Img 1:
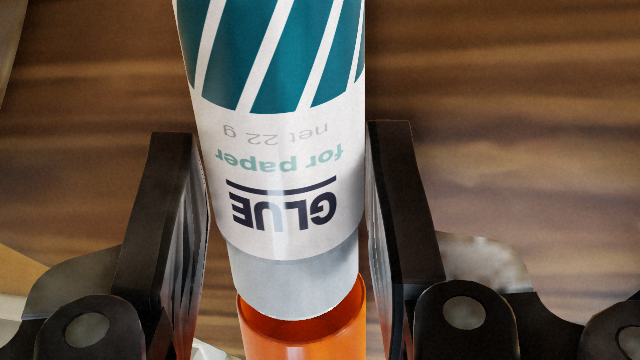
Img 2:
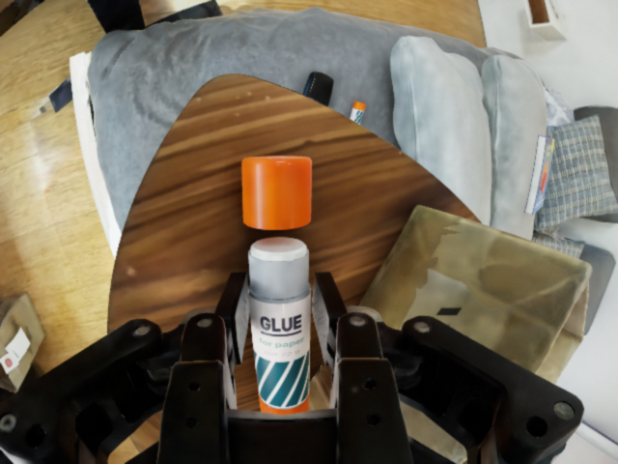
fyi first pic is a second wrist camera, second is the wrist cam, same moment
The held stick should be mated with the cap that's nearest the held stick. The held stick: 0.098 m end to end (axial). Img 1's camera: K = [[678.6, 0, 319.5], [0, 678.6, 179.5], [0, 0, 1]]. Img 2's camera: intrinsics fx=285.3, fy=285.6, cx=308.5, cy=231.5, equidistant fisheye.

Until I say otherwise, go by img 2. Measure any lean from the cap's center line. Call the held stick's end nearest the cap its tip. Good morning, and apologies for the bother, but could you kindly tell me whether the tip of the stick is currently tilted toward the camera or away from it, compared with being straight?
Away
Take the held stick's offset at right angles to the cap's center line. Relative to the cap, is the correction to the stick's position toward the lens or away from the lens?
Away from the lens
